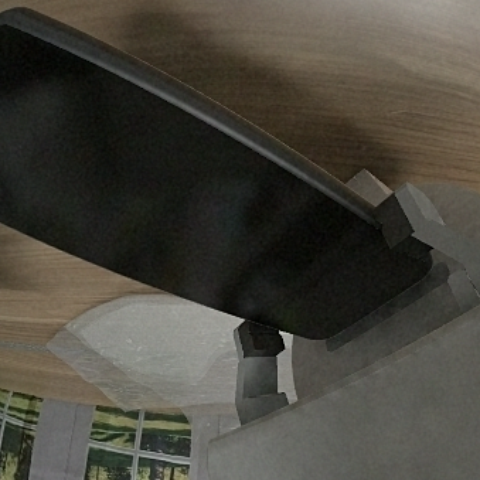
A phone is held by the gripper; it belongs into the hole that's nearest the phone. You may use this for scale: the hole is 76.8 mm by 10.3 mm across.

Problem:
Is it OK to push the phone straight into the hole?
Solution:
Not yet. Shift the phone 2.6 mm toward the bottom of the picture and 2.3 mm nearer to the camera. Then push it straight in.
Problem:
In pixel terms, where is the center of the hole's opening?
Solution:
(380, 312)
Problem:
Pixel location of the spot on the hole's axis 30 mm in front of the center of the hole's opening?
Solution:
(332, 290)
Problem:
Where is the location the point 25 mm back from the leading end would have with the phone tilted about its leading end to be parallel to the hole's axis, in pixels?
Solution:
(336, 285)
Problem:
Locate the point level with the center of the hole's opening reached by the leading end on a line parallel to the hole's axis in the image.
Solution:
(379, 305)
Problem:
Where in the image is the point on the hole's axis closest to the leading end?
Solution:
(376, 310)
